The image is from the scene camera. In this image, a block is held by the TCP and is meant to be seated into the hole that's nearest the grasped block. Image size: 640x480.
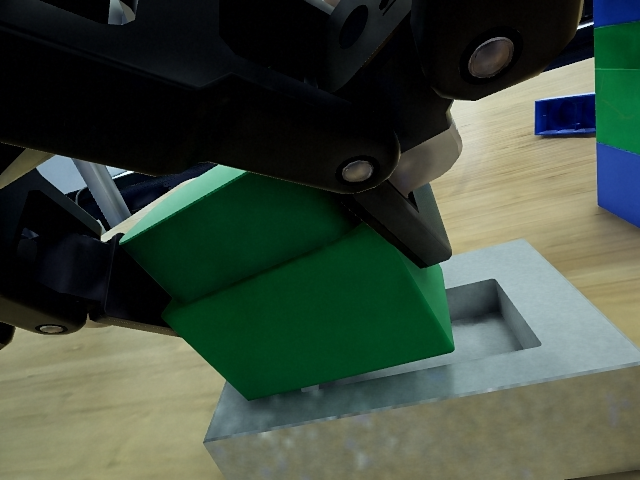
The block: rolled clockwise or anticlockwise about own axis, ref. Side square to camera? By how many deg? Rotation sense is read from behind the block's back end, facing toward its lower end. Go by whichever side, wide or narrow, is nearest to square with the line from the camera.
clockwise, 33 degrees
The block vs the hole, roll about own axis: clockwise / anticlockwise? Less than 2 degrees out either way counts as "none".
clockwise
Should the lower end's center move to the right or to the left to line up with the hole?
right
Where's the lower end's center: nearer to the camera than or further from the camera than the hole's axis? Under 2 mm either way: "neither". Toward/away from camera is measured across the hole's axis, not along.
nearer
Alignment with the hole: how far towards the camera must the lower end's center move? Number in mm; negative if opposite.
-4.7
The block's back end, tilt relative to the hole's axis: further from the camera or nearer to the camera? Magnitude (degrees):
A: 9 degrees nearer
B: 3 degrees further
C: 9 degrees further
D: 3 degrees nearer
D
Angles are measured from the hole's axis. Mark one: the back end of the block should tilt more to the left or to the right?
right
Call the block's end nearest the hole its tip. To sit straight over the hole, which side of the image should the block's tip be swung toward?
Left
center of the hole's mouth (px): (405, 330)
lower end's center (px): (344, 335)
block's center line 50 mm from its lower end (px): (241, 201)
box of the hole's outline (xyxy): [300, 277, 543, 392]
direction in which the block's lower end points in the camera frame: [0.52, 0.75, 0.41]
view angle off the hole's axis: 51 degrees
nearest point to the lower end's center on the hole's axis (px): (399, 308)
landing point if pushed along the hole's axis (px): (351, 357)
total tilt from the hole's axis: 14 degrees
